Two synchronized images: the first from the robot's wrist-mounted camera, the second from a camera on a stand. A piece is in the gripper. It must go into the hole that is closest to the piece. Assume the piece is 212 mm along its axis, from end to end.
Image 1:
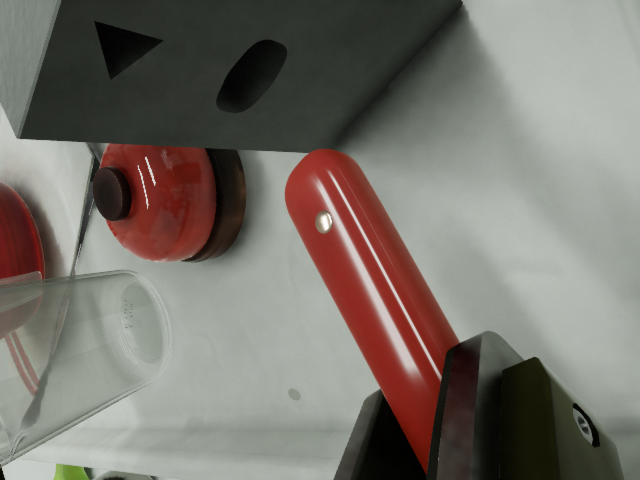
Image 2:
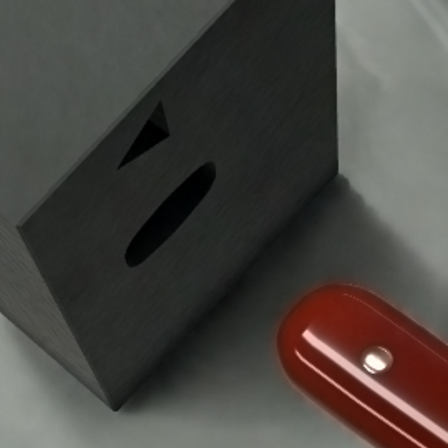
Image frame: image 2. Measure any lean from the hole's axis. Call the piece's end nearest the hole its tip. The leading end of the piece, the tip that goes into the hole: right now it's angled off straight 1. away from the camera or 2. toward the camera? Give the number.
1
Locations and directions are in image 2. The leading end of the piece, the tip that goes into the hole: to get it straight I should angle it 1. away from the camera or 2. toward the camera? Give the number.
2
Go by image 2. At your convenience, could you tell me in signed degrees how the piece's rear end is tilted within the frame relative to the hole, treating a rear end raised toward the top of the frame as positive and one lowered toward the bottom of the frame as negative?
+2°
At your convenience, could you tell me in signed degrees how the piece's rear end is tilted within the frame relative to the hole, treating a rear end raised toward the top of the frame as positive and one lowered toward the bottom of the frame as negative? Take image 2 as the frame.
+2°
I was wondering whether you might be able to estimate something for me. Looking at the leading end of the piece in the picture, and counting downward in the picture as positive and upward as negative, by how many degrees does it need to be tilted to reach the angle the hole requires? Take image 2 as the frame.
-2°
